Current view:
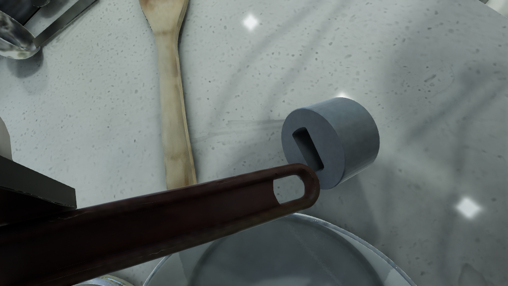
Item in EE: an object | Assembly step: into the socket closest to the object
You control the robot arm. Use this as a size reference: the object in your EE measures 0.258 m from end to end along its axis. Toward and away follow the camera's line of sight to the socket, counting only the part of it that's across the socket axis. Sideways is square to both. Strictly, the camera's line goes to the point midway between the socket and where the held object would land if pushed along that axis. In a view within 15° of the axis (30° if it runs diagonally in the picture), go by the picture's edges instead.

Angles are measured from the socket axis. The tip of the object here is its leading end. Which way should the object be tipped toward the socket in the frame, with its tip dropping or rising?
rising

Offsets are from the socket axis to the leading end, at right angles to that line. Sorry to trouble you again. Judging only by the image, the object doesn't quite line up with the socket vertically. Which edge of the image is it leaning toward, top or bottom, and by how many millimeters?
Bottom, 15.2 mm

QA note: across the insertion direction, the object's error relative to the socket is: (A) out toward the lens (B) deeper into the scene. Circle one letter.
A

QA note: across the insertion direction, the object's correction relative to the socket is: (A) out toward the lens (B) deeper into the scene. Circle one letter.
B
